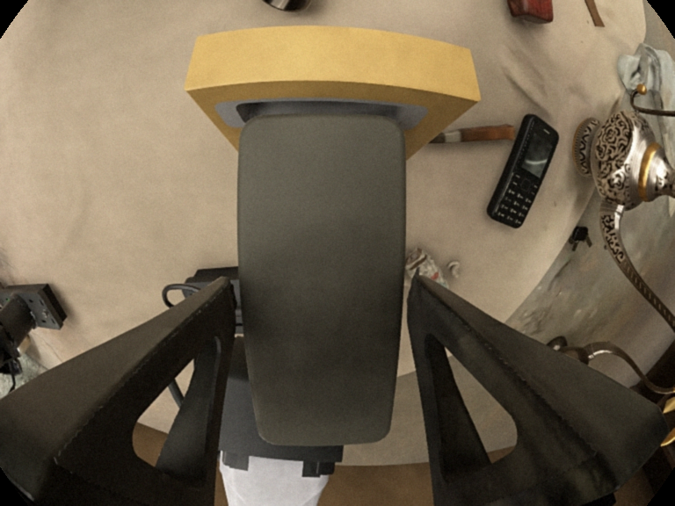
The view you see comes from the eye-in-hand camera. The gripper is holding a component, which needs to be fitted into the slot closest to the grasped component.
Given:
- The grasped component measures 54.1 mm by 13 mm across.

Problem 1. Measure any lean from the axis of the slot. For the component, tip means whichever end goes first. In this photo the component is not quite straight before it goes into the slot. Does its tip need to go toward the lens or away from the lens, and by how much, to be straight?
Away from the lens, 4°
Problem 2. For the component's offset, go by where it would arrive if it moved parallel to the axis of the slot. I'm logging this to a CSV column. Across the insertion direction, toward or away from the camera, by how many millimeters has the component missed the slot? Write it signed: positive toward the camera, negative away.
4.7
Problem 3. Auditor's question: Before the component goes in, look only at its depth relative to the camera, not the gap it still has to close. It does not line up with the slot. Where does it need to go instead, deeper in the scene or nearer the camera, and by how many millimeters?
Deeper in the scene, 4.7 mm
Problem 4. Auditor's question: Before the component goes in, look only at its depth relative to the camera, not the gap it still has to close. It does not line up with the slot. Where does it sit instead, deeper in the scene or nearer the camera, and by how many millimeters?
Nearer the camera, 4.7 mm
